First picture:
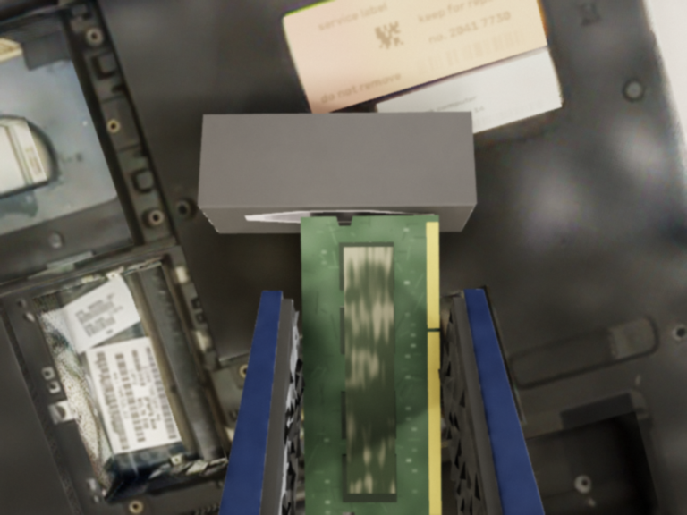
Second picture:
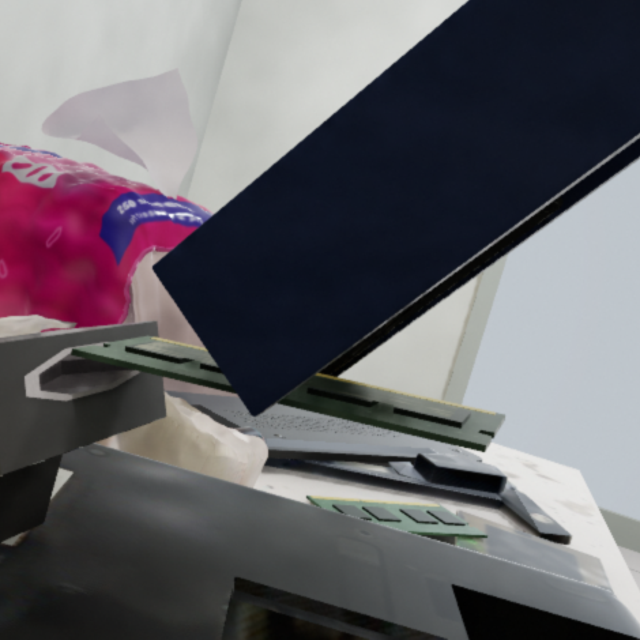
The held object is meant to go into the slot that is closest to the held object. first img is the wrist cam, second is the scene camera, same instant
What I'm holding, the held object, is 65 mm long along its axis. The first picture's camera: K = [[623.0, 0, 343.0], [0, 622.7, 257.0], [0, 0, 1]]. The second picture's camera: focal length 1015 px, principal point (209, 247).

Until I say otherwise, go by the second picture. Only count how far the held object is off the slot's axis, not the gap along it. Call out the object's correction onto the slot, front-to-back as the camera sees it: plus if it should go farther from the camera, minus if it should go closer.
-6 mm

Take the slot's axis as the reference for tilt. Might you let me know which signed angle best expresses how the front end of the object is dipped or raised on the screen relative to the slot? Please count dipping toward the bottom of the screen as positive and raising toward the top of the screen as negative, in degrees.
-16°

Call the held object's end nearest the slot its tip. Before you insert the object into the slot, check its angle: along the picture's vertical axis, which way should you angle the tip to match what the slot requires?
Down

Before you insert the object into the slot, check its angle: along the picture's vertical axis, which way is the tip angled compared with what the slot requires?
Up

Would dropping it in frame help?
Yes
